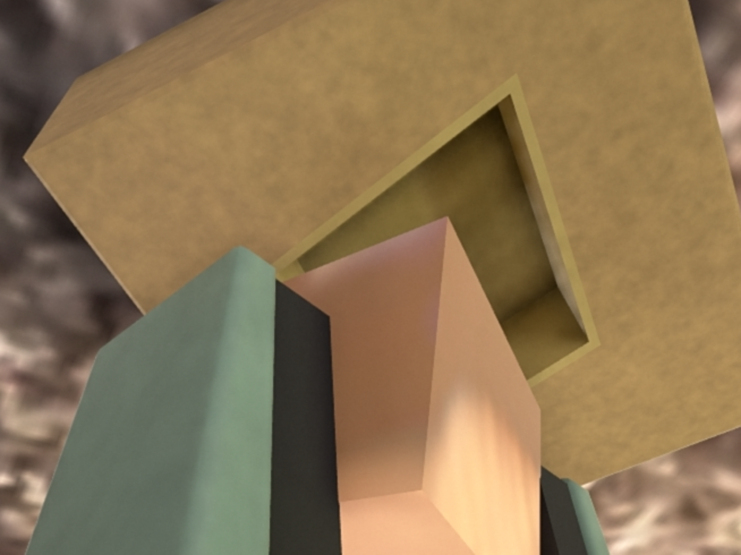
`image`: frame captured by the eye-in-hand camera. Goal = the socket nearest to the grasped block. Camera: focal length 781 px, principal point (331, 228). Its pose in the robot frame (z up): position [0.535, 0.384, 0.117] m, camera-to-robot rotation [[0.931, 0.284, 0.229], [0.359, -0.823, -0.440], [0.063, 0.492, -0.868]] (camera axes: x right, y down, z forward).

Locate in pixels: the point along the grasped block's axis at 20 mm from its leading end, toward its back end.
(359, 524)
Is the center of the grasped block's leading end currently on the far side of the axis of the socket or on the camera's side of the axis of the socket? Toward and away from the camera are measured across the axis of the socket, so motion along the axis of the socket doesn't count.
Camera's side
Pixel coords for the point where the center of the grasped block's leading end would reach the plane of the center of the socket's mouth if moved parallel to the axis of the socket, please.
(370, 294)
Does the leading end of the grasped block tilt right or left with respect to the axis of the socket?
Right
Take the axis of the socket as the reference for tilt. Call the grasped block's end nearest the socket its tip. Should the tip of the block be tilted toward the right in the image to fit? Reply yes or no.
no
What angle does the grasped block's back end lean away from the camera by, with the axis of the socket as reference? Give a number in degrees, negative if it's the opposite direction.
+19
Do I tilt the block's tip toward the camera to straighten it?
No.
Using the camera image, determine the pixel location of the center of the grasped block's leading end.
(382, 359)
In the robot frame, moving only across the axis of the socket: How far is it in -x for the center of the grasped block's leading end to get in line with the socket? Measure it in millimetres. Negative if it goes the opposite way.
-10
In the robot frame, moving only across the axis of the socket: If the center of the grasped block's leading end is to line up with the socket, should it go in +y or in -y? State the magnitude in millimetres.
+y, 2 mm
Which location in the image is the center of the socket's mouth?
(444, 303)
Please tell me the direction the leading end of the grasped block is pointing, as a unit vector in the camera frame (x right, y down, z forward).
[0.16, -0.77, 0.61]
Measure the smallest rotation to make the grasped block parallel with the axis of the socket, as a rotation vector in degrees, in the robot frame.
[-25, 4, 0]
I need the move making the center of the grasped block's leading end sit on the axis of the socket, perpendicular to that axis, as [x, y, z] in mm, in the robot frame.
[10.4, 2.0, 0.0]
